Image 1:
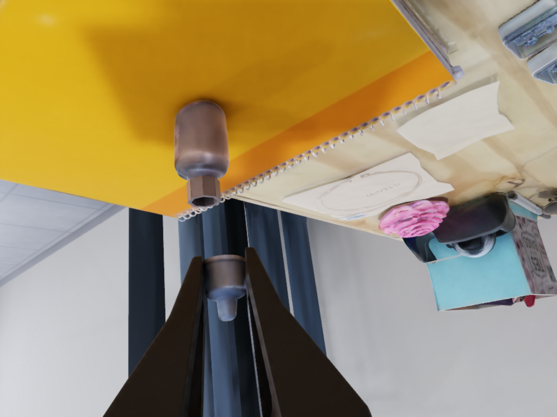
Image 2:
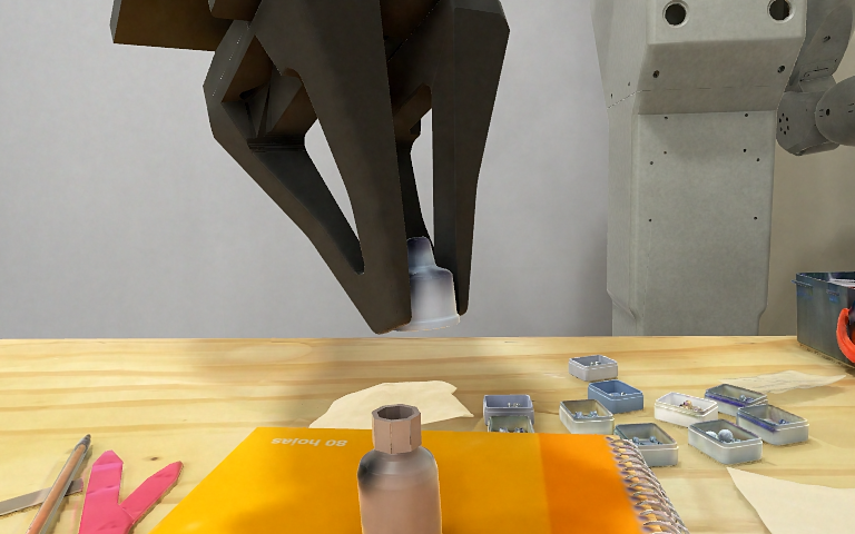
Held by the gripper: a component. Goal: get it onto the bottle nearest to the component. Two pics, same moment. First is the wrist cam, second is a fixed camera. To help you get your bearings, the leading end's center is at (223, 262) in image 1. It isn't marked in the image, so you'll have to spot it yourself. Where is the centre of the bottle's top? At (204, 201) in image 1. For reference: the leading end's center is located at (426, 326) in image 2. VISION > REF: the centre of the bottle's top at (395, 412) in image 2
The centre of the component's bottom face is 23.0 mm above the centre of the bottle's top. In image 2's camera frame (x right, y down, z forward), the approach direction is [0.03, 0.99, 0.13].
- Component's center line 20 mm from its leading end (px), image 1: (227, 314)
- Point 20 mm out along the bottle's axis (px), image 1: (207, 251)
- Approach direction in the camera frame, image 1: [-0.12, -0.93, 0.34]
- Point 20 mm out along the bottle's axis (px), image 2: (393, 336)
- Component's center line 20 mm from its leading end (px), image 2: (417, 245)
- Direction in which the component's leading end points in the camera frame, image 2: [0.11, 0.99, 0.03]
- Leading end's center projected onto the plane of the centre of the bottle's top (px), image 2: (428, 414)
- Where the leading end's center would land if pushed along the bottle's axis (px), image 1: (219, 206)
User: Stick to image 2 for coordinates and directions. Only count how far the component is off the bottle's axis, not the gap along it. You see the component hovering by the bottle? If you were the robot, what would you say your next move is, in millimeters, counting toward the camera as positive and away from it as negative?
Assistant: -2 mm
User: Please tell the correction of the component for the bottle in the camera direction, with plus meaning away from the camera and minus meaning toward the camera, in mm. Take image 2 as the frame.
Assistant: +2 mm
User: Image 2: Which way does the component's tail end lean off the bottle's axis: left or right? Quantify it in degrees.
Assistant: Left, 5°
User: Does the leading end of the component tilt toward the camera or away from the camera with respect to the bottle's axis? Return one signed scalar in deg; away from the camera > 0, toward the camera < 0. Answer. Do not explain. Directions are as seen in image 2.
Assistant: -6
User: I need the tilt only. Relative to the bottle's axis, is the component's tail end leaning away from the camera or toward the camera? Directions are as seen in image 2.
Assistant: Away
